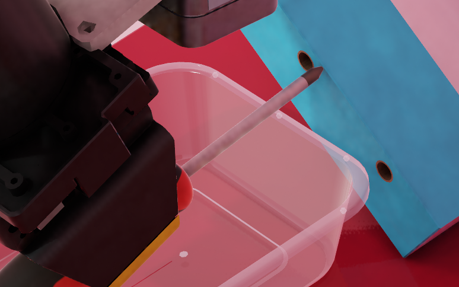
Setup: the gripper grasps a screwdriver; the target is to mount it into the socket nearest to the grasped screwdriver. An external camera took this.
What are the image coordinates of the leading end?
[322, 67]

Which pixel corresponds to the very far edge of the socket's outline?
[301, 64]

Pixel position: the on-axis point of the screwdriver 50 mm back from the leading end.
[219, 146]

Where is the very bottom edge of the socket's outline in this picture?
[311, 70]

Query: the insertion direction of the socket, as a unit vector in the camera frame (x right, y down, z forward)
[0.73, -0.45, 0.51]

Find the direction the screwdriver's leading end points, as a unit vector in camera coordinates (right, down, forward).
[0.72, -0.55, 0.43]

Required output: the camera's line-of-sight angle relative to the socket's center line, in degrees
60°

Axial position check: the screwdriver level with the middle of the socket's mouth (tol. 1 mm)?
yes

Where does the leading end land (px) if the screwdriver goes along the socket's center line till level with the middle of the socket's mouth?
[323, 66]

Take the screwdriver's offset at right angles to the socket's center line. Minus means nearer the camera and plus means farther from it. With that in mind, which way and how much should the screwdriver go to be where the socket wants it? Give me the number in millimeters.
+9.1 mm

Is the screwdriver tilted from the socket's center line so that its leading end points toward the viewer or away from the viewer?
toward

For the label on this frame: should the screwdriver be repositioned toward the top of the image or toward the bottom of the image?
Top
